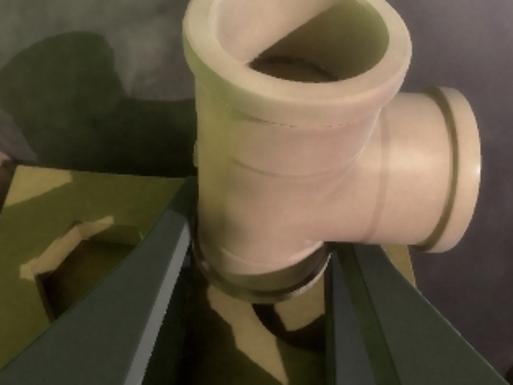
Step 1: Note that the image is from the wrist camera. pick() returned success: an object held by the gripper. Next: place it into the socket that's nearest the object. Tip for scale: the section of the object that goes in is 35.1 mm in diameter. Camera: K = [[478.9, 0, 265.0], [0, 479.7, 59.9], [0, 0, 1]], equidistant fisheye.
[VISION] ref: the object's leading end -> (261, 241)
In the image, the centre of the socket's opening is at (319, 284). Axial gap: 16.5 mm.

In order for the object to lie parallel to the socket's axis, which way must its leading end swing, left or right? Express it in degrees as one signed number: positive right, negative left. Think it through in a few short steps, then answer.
Leading end at (261, 241)
50 mm back along its center line: (285, 105)
If it were straight, that would be at (284, 106)
The difference has a component of 0.7 px right
At about 5.67 px/mm, that's 0.7 / 5.67 = 0.1 mm
Its rear end leans asin(0.1 / 50) = 0° that way
Answer: 0
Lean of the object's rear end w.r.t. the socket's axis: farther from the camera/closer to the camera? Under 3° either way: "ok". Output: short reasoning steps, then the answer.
If it were straight, the object would be seen about 28° from end-on
It's seen about 29° from end-on
Its rear end leans 29 - 28 = 1° farther from the camera, so its leading end points closer to the camera
Answer: ok
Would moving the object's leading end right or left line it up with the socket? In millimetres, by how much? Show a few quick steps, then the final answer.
Leading end at (261, 241), socket at (319, 284)
Gap along the axis ≈ 16.5 mm
Pushed straight in, it lands at (256, 268)
Its miss has a component of 65.6 px left
Scale that way ≈ 3.54 px/mm
Offset = 65.6 / 3.54 = 18.5 mm
Answer: 18.5 mm right
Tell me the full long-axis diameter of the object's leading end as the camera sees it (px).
138
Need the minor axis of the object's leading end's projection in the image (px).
118
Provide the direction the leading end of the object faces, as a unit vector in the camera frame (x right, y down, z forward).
[-0.09, 0.76, 0.64]
